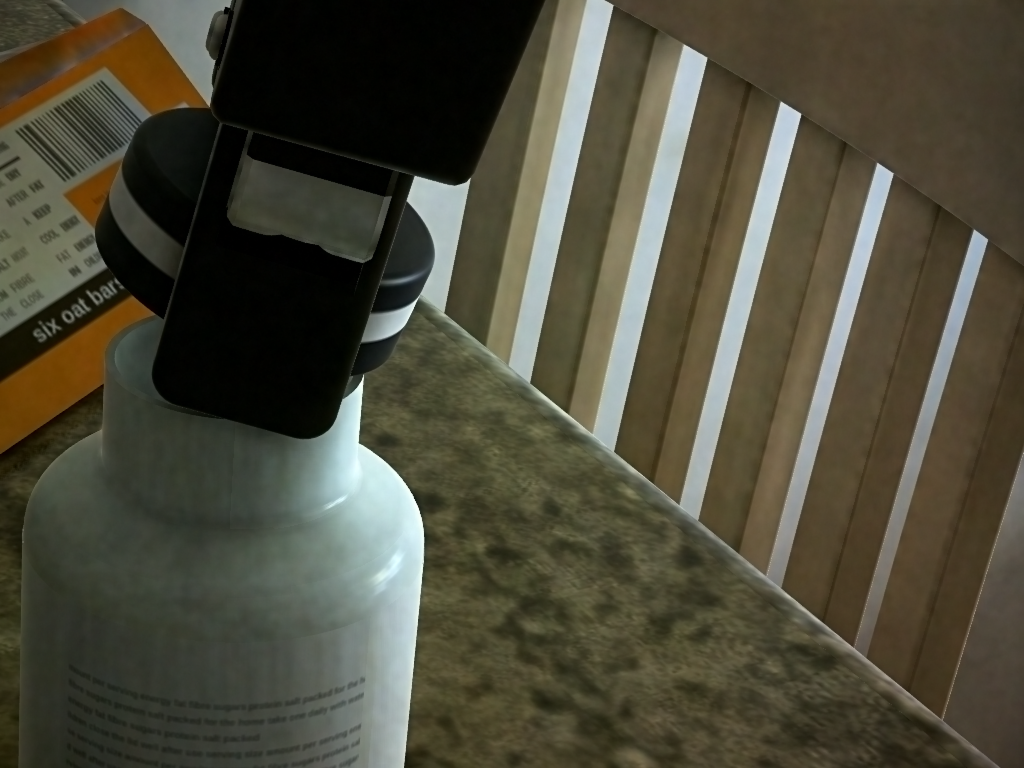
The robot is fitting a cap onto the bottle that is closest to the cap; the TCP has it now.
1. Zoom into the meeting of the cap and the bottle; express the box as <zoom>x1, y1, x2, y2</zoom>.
<zoom>0, 110, 560, 670</zoom>
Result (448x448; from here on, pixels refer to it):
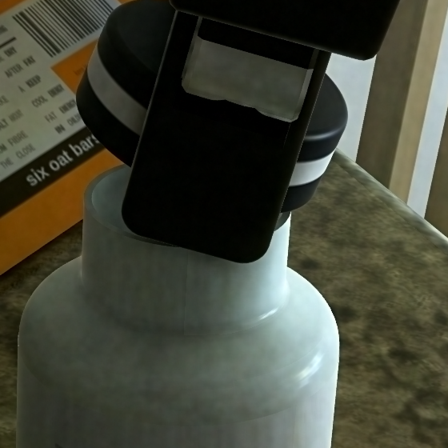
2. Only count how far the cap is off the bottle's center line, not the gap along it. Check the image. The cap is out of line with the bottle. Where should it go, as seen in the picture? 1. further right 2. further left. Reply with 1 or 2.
2
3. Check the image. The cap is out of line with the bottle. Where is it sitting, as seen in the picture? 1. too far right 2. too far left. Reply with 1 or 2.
1
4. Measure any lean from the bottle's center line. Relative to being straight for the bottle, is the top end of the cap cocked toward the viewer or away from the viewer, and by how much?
Toward the viewer, 2°
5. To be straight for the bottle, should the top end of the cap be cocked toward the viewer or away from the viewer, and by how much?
Away from the viewer, 2°
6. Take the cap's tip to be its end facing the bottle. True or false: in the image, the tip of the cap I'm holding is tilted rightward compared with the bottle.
False
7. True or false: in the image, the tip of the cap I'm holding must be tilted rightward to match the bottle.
True
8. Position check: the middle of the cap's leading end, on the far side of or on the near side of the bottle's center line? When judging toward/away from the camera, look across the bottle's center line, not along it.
far side
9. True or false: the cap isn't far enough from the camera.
False
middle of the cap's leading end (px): [196, 141]
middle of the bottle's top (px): [188, 200]
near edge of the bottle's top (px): [185, 247]
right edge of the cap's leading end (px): [314, 185]
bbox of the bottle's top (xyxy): [84, 157, 290, 247]
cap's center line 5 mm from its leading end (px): [208, 114]
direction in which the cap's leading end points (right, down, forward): [-0.42, 0.81, 0.41]
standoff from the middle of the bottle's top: 6.6 mm
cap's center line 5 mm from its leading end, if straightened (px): [198, 111]
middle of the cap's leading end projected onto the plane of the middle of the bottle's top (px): [194, 180]
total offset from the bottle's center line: 7.4 mm
